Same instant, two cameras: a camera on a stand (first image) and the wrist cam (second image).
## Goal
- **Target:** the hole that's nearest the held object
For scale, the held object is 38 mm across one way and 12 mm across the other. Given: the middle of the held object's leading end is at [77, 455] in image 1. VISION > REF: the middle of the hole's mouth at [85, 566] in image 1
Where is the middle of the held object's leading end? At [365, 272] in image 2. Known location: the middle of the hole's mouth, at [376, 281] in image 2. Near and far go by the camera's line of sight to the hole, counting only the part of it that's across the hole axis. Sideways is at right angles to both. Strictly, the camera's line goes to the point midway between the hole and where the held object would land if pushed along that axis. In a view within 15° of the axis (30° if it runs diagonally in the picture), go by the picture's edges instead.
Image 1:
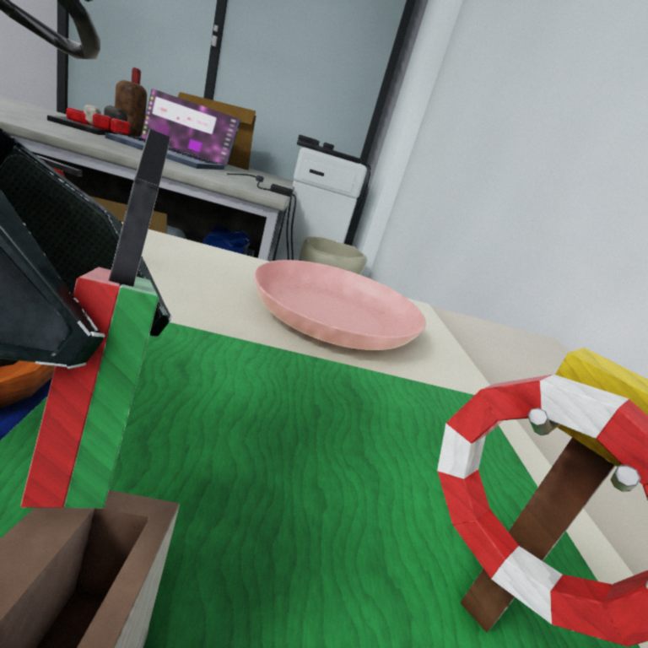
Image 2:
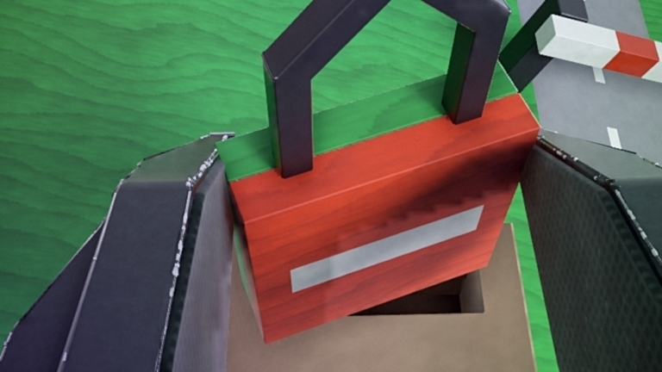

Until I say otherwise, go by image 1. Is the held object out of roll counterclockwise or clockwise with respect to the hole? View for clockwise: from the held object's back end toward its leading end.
Counterclockwise
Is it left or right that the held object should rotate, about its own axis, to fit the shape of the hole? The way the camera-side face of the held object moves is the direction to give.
Left
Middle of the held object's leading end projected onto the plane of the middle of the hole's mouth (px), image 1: [55, 549]
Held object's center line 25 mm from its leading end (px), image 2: [373, 191]
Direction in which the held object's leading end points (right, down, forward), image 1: [-0.27, 0.96, 0.05]
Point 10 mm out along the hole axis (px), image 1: [96, 520]
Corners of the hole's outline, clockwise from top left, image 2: [271, 251], [476, 247], [485, 313], [270, 318]
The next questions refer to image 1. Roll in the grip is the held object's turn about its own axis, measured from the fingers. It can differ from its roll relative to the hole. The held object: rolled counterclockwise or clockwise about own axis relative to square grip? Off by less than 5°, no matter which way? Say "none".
Counterclockwise
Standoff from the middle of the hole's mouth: 21 mm
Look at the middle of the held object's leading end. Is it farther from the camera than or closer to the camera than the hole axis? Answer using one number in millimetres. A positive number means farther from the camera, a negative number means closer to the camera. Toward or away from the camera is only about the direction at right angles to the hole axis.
+6
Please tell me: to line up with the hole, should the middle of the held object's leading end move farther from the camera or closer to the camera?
Closer
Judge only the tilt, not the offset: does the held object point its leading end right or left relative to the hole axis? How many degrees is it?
1° left
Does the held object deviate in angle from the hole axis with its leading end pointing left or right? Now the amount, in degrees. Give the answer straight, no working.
1° left
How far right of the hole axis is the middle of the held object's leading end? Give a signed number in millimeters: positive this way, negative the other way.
-6
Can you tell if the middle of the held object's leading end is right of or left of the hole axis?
Left
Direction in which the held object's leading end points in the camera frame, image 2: [-0.01, 0.53, 0.85]
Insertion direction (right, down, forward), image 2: [-0.01, 0.52, 0.86]
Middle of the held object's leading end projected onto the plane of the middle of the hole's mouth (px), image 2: [360, 320]
